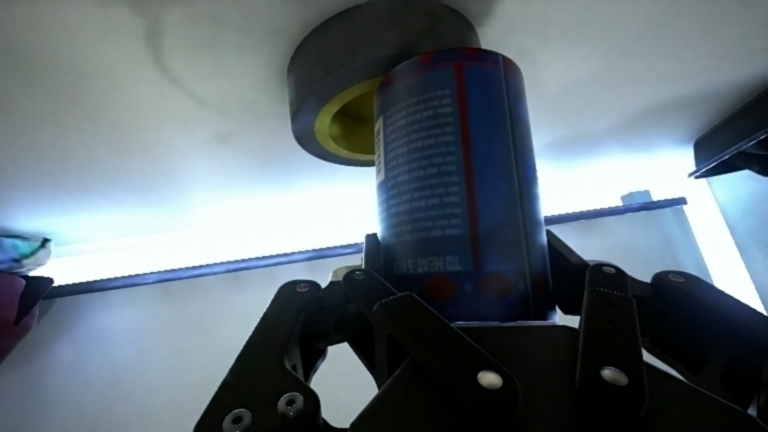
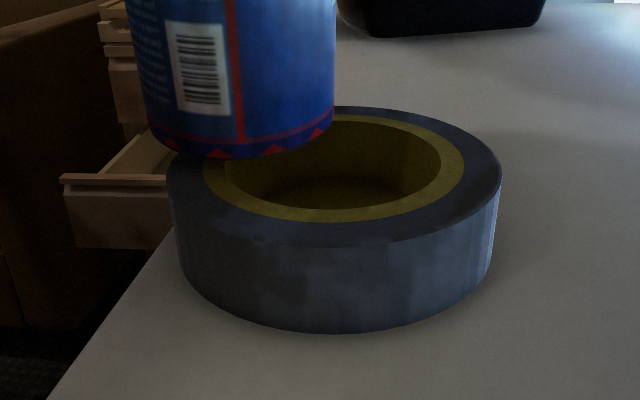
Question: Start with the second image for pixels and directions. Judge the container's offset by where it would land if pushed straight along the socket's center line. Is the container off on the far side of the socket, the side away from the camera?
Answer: Yes

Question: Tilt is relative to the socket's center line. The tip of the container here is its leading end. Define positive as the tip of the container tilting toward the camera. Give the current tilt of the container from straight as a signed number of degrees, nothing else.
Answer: -7.8

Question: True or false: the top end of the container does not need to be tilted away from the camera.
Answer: False

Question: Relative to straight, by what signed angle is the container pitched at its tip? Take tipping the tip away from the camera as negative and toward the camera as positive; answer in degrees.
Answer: -7.8°

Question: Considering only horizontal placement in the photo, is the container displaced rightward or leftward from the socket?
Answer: It's displaced leftward.

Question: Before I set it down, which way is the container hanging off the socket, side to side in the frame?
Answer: Left
